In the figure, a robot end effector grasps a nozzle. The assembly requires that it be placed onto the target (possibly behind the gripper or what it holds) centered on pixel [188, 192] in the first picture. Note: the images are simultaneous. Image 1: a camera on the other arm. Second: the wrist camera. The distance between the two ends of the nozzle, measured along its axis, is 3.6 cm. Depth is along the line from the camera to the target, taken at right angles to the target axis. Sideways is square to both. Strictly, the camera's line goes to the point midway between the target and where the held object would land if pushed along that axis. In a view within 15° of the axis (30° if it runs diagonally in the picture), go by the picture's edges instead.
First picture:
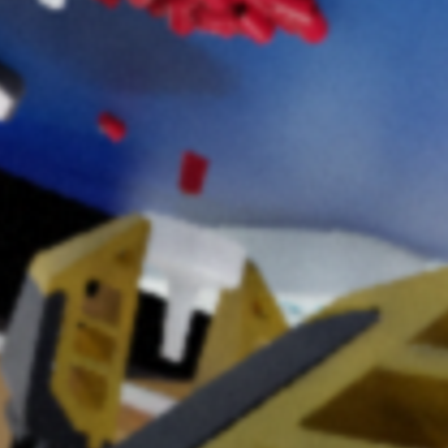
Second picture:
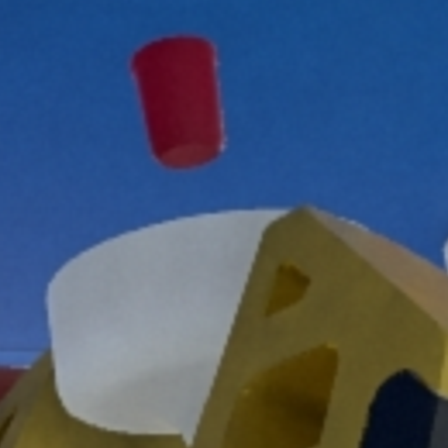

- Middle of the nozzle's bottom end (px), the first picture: (193, 232)
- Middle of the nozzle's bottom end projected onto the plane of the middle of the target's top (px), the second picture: (197, 173)
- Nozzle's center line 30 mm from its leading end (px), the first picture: (174, 337)
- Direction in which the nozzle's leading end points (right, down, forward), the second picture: [-0.13, -0.95, 0.30]
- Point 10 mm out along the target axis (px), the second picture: (205, 255)
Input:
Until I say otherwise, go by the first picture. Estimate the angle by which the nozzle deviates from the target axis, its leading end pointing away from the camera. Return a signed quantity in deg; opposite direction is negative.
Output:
-1
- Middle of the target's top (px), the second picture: (189, 156)
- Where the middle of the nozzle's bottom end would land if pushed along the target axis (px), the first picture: (200, 195)
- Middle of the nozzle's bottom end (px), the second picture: (214, 276)
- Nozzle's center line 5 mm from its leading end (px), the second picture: (221, 326)
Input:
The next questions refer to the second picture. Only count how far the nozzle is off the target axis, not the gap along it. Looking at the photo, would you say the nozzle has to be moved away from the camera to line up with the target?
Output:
No
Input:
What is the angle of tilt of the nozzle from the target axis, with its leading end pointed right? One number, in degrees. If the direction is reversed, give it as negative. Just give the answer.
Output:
1
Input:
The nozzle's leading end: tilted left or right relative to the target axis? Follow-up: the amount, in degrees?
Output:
Right, 1°
